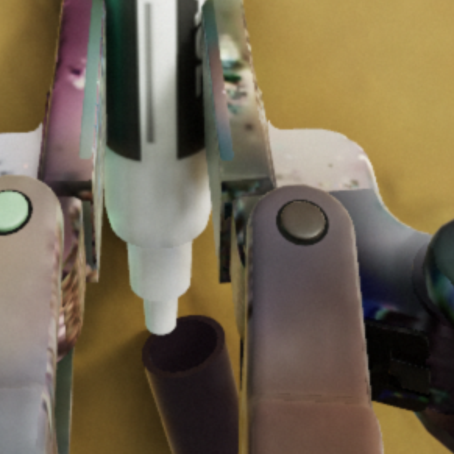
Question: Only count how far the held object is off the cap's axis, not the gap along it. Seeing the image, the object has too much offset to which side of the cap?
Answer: The left
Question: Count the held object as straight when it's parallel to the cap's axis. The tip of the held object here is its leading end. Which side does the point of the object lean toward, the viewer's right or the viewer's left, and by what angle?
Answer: The viewer's left, 12.2°
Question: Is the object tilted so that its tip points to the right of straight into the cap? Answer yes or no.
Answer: no
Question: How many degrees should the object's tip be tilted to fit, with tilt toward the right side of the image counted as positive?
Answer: 12.2°
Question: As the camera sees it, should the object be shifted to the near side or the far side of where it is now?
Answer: the far side
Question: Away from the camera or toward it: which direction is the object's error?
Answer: Toward the camera.
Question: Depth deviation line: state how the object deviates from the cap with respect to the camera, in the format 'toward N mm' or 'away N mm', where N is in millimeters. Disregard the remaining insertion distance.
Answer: toward 1 mm
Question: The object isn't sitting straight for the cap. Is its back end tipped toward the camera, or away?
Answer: Toward
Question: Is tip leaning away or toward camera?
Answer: away
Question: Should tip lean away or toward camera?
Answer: toward
